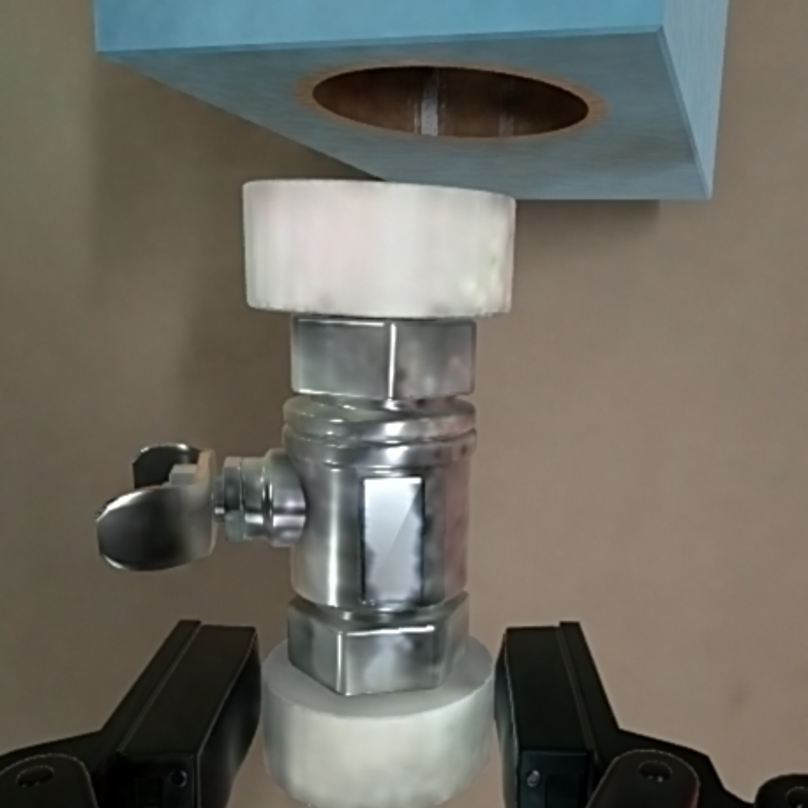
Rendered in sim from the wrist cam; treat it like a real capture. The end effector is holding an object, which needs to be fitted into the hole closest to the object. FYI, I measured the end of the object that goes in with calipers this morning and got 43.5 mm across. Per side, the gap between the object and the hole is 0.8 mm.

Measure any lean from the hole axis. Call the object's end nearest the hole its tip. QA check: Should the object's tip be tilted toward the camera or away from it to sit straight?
The tip should be tilted 4° away from the camera.

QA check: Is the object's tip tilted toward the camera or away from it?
The tip is tilted 4° toward the camera.

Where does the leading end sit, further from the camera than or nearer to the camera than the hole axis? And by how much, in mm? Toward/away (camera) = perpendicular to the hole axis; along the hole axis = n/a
nearer, 3.8 mm

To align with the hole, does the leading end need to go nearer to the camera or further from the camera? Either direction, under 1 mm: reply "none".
further

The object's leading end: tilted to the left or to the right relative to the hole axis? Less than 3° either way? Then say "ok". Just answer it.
ok
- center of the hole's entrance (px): [452, 107]
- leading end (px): [382, 192]
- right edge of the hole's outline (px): [586, 116]
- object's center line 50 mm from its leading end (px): [381, 489]
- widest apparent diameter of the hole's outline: 276 px
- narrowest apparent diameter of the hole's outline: 69 px
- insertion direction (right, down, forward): [0.04, -0.98, -0.20]
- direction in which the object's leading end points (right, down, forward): [0.04, -0.96, -0.27]
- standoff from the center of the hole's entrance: 14.7 mm
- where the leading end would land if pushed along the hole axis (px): [383, 96]
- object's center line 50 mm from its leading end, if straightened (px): [378, 494]
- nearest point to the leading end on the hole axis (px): [449, 200]
